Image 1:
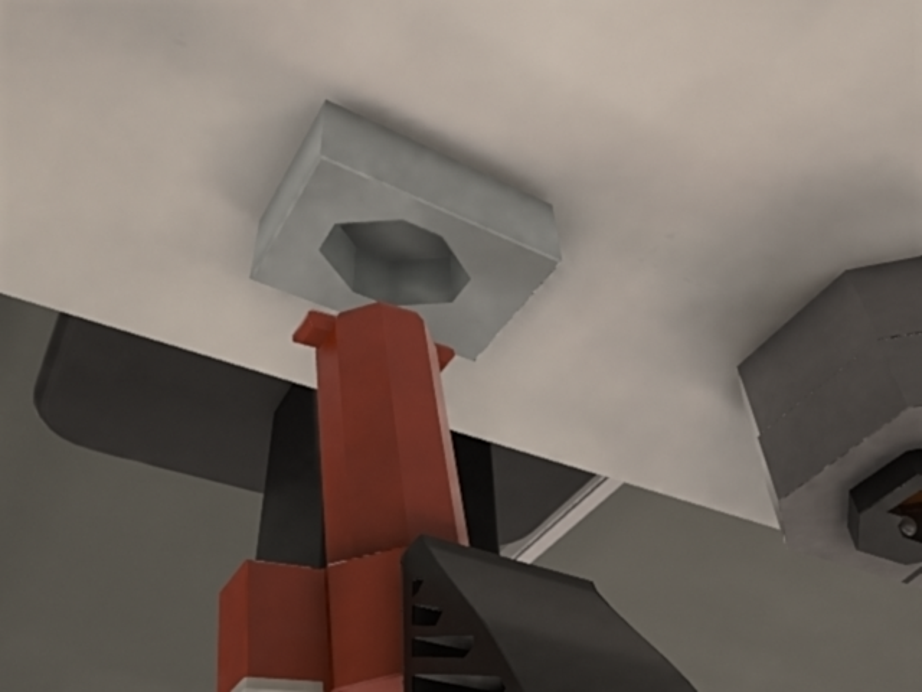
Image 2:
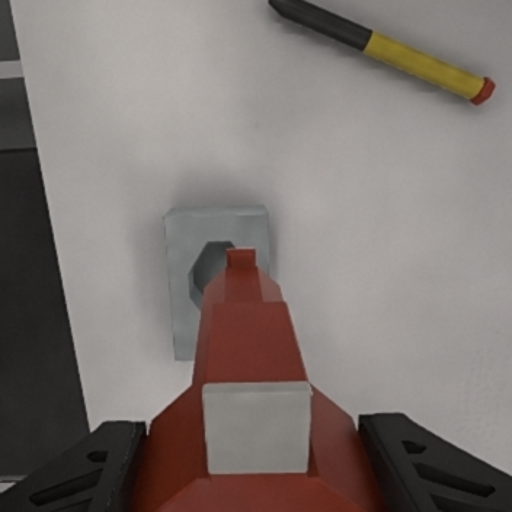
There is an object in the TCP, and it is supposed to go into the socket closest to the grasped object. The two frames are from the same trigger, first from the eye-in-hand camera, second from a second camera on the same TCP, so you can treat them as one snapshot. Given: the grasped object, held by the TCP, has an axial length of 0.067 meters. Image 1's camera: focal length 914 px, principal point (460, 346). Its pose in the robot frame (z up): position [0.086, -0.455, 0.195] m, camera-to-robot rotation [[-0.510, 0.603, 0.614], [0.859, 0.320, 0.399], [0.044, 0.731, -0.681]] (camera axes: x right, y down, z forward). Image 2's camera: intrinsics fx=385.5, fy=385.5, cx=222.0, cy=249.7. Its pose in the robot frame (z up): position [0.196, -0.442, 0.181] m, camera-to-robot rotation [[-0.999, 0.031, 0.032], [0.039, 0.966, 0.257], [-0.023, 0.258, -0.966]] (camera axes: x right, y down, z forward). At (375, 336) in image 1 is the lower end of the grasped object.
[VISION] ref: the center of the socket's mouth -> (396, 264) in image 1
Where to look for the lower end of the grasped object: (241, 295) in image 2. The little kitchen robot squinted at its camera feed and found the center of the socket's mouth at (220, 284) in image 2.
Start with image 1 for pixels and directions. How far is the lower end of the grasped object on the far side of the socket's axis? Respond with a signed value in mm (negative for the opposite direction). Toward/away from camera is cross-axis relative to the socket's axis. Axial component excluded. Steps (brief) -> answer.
Image 1: leading end at (375, 336), socket at (396, 264)
Image 2: leading end at (241, 295), socket at (220, 284)
Let g be the gap along the axis, d the offset away from image 1's camera, and s the offset to the right in image 1
s ≈ -3.9 mm
In image 1 it looks 12.9 mm out along the axis: 0.67 g + 0.74 d + 0.01 s = 12.9
In image 2 it looks 6.1 mm across the axis (right is positive): -0.84 d + 0.55 s = 6.1
Solving: g = 30.2 mm, d = -9.8 mm
Answer: -9.8
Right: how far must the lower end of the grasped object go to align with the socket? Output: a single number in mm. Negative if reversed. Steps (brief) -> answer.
Leading end at (375, 336), socket at (396, 264)
Gap along the axis ≈ 30.3 mm
Pushed straight in, it lands at (378, 228)
Its miss has a component of 18.9 px left
Scale that way ≈ 4.84 px/mm
Offset = 18.9 / 4.84 = 3.9 mm
Answer: 3.9
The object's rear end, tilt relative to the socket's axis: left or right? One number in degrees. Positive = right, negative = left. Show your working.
Leading end at (375, 336)
30 mm back along its center line: (390, 478)
If it were straight, that would be at (371, 473)
The difference has a component of 19.8 px right
At about 6.31 px/mm, that's 19.8 / 6.31 = 3.1 mm
Its rear end leans asin(3.1 / 30) = 6° that way, so its leading end points left
Answer: 6
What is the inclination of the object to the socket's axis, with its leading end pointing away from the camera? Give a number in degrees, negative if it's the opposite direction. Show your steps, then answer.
If it were straight, the object would be seen about 46° from end-on
It's seen about 50° from end-on
Its rear end leans 50 - 46 = 4° away from the camera, so its leading end points toward the camera
Answer: -4
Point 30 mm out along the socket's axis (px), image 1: (395, 371)
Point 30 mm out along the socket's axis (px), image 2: (217, 321)
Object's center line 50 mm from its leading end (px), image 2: (251, 447)
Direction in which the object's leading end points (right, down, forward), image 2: [0.02, -0.37, 0.93]
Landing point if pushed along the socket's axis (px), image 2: (239, 263)
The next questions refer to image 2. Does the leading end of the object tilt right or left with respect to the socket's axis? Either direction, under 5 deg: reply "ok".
ok
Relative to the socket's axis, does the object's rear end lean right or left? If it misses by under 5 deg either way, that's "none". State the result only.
none
